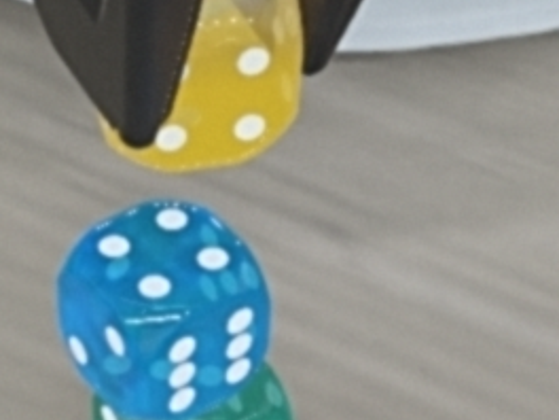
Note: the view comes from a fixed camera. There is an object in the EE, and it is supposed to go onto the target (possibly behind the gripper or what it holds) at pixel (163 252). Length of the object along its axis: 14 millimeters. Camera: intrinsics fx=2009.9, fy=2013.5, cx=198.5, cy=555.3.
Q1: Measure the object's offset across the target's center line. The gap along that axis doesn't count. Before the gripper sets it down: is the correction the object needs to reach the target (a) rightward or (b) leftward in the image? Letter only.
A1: b
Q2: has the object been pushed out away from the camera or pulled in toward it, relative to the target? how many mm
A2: pulled in toward the camera, 1.9 mm
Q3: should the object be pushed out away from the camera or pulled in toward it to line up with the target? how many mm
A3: pushed out away from the camera, 1.9 mm
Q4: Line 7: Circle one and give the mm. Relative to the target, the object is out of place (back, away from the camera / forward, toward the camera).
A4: Forward, toward the camera, 1.9 mm
